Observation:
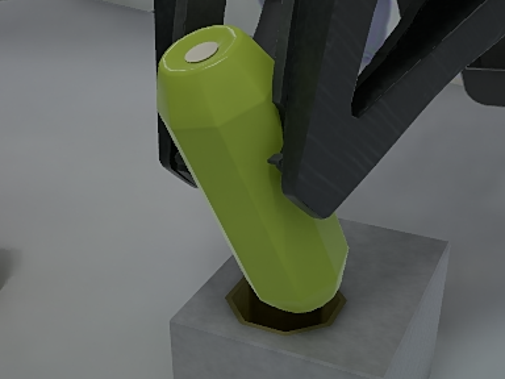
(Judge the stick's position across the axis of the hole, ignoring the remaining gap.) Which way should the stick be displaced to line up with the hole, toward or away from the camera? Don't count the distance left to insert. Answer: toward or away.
away
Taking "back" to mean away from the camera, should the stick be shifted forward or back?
back
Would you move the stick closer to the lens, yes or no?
No
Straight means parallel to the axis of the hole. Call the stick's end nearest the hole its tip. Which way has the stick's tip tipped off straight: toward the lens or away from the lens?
Away from the lens, by 13°.
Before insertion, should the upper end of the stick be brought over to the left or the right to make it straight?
right
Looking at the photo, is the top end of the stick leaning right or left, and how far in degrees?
Left, 19°
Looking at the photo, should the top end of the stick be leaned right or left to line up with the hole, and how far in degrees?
Right, 19°
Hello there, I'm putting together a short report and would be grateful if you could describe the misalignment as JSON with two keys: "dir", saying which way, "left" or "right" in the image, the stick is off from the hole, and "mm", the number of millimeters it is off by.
{"dir": "right", "mm": 4.1}
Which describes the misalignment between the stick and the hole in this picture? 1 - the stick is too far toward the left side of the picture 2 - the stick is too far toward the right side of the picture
2
